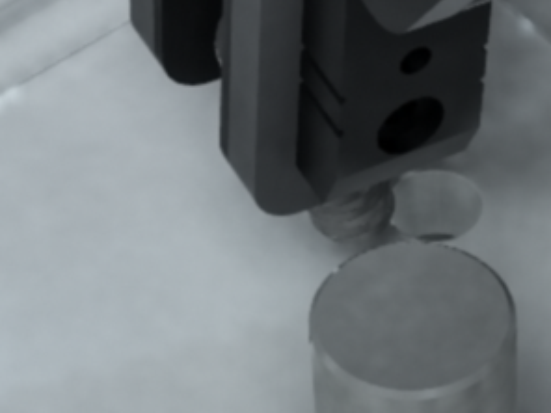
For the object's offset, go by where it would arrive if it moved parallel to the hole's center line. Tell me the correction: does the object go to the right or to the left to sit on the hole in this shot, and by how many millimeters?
To the right, 8 millimeters

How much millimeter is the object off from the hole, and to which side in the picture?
8 mm to the left

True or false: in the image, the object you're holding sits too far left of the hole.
True

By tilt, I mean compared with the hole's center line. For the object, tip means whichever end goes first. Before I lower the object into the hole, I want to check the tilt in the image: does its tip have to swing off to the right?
No

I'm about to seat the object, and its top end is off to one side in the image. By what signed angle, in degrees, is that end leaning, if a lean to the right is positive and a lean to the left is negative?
-10°

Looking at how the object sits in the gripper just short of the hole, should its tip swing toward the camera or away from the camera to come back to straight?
Its tip should swing 7° toward the camera.

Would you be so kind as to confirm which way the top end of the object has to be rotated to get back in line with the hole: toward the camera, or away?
Away

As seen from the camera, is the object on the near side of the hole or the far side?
near
